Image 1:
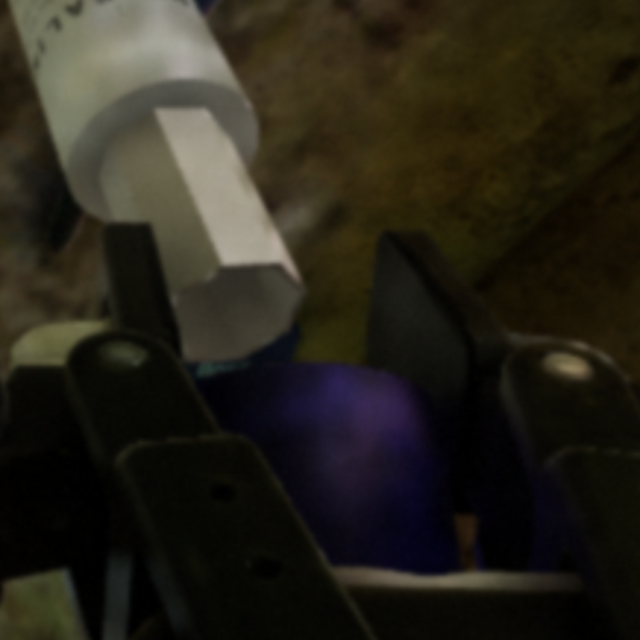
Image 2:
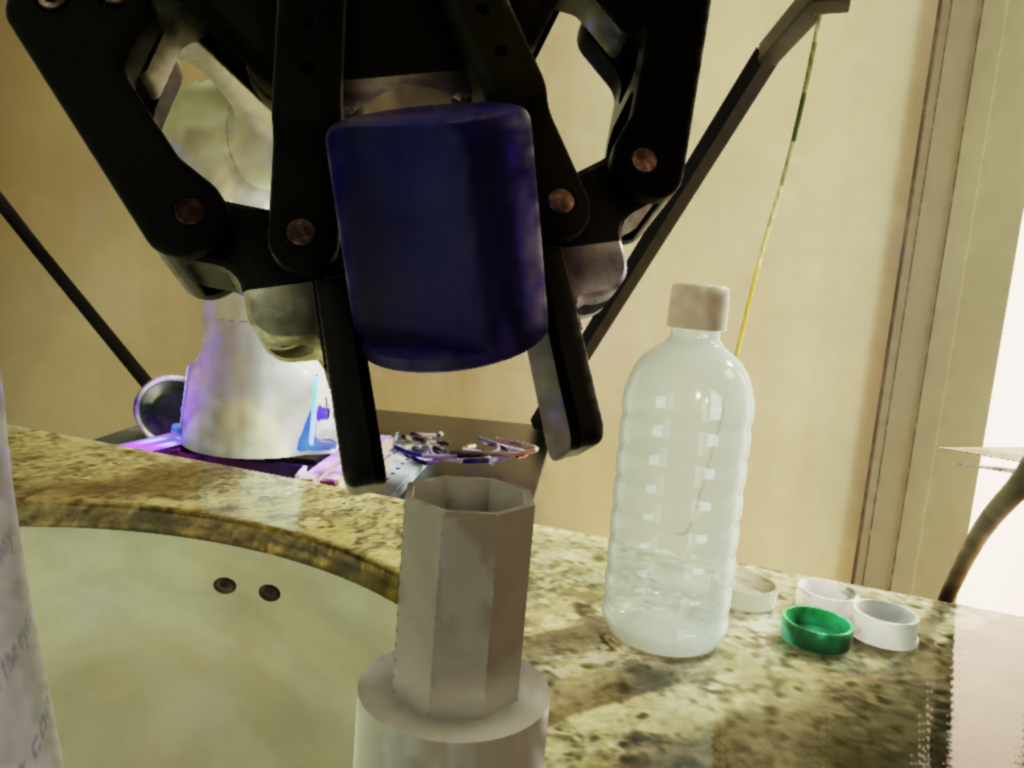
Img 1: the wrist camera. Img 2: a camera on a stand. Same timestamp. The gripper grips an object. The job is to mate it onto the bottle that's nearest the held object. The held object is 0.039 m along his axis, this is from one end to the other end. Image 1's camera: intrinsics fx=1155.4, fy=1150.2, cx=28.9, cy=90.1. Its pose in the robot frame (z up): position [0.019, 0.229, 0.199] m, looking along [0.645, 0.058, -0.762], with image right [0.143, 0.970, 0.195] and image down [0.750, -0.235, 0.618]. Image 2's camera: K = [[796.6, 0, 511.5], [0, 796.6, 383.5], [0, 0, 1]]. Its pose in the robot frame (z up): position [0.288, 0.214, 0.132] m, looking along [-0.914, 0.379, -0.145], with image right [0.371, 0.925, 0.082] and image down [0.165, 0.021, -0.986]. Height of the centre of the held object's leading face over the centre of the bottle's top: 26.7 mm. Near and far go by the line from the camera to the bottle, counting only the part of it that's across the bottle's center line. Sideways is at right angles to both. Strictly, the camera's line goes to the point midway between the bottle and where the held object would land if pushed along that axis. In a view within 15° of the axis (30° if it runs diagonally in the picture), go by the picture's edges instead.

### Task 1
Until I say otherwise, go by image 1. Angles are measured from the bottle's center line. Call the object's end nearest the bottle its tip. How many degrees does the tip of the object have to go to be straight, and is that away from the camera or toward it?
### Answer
9°, away from the camera
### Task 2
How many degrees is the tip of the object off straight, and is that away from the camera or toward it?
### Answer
9°, toward the camera
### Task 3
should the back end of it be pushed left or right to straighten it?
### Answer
right
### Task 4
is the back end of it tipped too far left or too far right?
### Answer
left
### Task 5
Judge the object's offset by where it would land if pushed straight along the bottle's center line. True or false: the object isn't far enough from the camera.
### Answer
True
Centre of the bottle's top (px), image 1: (232, 314)
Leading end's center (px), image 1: (290, 416)
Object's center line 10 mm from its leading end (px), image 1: (298, 495)
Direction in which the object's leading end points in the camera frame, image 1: [0.03, -0.80, 0.60]
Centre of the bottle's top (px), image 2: (470, 493)
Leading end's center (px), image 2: (453, 333)
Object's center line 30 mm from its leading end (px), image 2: (433, 168)
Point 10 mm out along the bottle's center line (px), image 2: (474, 437)
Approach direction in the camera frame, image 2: [-0.08, 0.99, 0.14]
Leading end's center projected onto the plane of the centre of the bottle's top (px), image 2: (443, 474)
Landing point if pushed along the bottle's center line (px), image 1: (222, 263)
